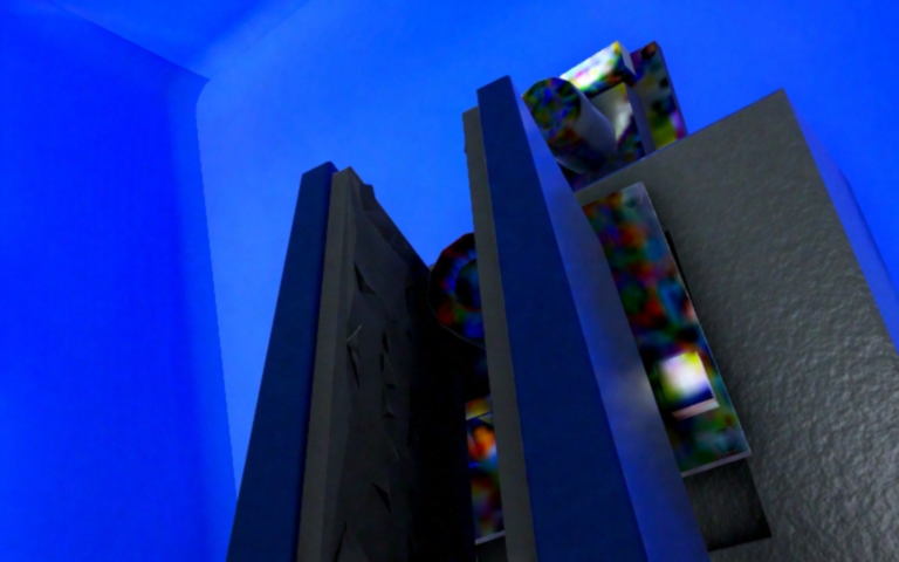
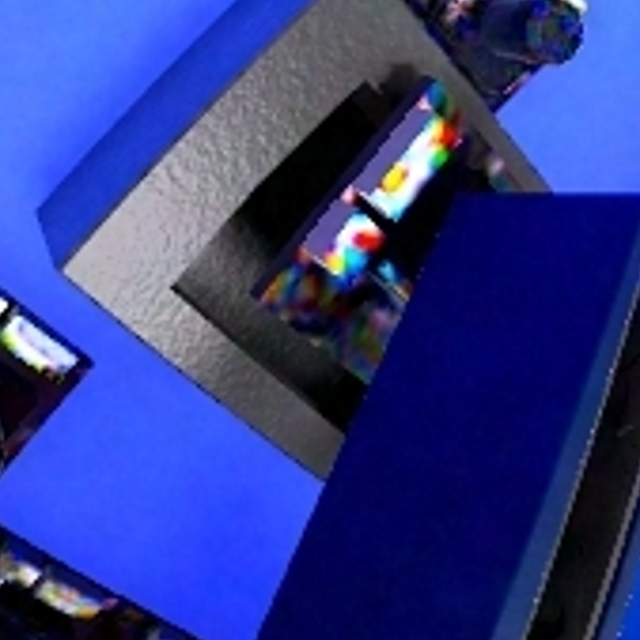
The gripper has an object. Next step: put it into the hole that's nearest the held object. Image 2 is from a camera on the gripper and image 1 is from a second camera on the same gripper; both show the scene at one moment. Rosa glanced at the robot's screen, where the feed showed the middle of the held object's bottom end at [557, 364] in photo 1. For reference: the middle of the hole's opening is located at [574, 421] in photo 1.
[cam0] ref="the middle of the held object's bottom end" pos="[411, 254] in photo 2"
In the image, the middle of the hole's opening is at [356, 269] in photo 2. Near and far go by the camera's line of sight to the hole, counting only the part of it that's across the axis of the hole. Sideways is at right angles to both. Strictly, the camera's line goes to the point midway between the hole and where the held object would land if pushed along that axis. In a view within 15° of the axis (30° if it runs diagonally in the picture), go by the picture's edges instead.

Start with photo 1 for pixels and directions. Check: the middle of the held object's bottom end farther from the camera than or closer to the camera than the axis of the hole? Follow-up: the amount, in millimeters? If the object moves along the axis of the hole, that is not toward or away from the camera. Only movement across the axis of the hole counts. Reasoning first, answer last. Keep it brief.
Photo 1: leading end at [557, 364], hole at [574, 421]
Photo 2: leading end at [411, 254], hole at [356, 269]
Let g be the gap along the axis, d the offset away from photo 1's camera, and s the offset downward in photo 1
s ≈ -6.9 mm
In photo 1 it looks 3.5 mm out along the axis: 0.47 g + 0.88 d + 0.05 s = 3.5
In photo 2 it looks 5.5 mm out along the axis: 0.48 g - 0.66 d - 0.57 s = 5.5
Solving: g = 5.3 mm, d = 1.5 mm
=> 1.5 mm farther
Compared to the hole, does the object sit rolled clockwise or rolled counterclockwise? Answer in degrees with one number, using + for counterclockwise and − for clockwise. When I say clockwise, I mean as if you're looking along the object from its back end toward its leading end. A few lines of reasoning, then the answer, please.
Across its leading end, its midline runs from [433, 411] to [695, 312]
Matched to the hole, that would run from [431, 403] to [698, 320]
So it's rolled about 3° counterclockwise
=> 3
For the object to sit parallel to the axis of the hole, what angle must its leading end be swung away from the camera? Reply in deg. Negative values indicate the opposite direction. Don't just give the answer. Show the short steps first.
Leading end at [557, 364]
10 mm back along its center line: [532, 343]
If it were straight, that would be at [518, 352]
The difference has a component of 10.4 px closer to the camera
At about 6.91 px/mm, that's 10.4 / 6.91 = 1.5 mm
Its back end leans asin(1.5 / 10) = 9° that way, so its leading end points farther from the camera
=> -9
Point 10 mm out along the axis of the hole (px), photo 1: [537, 414]
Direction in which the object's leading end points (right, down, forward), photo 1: [0.42, 0.34, 0.84]
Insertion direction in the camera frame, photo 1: [0.58, 0.22, 0.78]
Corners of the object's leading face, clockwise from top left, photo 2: [424, 74], [542, 225], [402, 410], [247, 293]
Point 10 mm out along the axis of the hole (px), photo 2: [385, 288]
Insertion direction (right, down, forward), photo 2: [-0.49, -0.28, 0.83]
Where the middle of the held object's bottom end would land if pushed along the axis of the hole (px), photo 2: [395, 246]
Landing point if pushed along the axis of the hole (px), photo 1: [576, 369]
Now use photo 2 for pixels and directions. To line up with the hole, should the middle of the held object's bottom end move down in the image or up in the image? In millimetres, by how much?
6.0 mm down
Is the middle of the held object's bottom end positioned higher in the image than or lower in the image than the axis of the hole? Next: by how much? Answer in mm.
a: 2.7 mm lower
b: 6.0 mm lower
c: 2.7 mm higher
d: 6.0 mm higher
d
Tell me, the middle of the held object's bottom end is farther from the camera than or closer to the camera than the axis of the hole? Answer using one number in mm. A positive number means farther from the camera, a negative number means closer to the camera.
3.7
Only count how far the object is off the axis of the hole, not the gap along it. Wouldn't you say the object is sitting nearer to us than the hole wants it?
No
